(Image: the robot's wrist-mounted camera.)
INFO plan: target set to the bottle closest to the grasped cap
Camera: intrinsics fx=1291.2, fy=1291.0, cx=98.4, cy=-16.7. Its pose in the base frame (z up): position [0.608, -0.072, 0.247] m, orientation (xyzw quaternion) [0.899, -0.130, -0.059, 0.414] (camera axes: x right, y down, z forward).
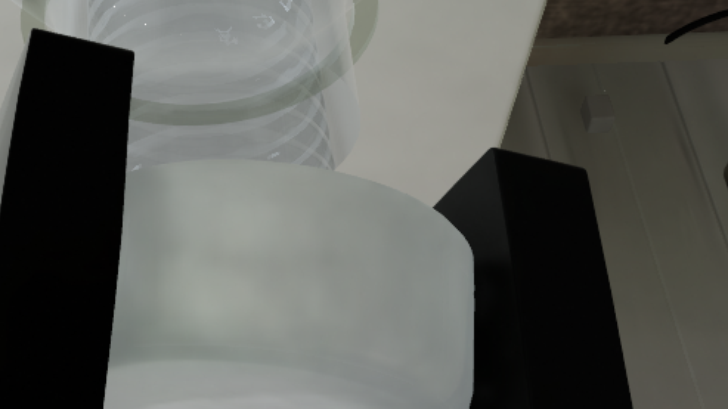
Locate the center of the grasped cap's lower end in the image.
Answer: (262, 246)
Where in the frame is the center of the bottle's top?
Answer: (205, 133)
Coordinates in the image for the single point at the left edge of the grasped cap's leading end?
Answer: (63, 231)
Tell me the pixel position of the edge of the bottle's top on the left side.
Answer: (52, 144)
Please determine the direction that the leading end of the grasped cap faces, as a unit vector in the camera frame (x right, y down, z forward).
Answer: [0.13, -0.83, 0.54]
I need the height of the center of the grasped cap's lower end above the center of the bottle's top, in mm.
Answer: 8.0 mm
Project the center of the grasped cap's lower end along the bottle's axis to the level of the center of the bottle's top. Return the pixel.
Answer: (252, 149)
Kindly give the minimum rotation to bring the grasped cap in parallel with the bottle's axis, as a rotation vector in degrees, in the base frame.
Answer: [-5, 9, 0]
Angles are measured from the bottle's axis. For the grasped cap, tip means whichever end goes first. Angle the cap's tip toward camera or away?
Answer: away
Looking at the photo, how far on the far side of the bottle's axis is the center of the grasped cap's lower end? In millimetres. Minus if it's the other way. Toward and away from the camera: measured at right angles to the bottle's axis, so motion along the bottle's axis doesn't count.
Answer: 2.5
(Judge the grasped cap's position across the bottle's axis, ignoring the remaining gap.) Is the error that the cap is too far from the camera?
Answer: Yes
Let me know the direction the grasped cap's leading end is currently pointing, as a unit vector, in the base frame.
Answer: [0.16, 0.09, -0.98]
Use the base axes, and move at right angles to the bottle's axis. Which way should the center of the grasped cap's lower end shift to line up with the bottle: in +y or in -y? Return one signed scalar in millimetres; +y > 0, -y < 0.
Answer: 3.0
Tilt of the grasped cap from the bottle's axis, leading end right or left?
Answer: right
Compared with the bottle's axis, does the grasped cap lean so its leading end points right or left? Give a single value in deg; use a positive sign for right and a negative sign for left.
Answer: 8.2
